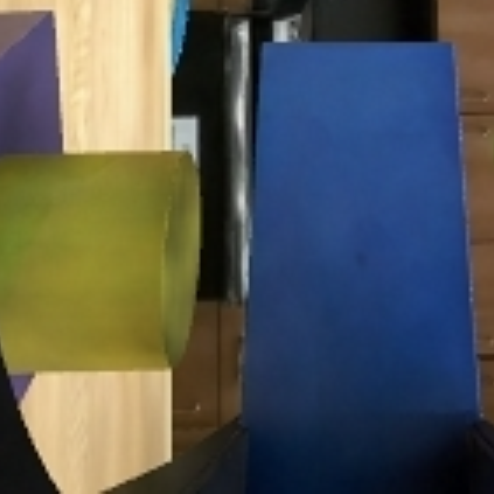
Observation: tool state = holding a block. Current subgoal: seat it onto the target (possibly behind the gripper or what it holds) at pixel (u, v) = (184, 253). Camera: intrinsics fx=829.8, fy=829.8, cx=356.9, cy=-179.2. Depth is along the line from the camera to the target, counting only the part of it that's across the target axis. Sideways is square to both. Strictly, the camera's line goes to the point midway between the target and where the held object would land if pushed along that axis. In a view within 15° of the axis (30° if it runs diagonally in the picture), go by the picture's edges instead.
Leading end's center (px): [267, 282]
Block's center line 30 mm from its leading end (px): [416, 281]
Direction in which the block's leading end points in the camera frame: [-1.00, 0.00, -0.01]
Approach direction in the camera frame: [-1.00, 0.02, 0.00]
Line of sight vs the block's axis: 85 degrees
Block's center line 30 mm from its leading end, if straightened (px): [416, 278]
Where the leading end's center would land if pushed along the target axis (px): [187, 284]

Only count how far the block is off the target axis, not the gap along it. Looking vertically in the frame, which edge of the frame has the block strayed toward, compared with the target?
The bottom edge

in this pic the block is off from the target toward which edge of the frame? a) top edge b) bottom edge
b

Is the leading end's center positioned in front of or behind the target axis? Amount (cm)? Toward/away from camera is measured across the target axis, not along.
Hard to tell from this view: probably between 0.50 cm in front and 1.10 cm behind. A closer look or another angle would help.

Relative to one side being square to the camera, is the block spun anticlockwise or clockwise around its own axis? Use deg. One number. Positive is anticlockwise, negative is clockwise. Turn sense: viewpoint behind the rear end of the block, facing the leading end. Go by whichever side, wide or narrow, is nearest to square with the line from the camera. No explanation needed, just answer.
-3

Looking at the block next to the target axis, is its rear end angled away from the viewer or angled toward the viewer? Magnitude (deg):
Away, 1 degree
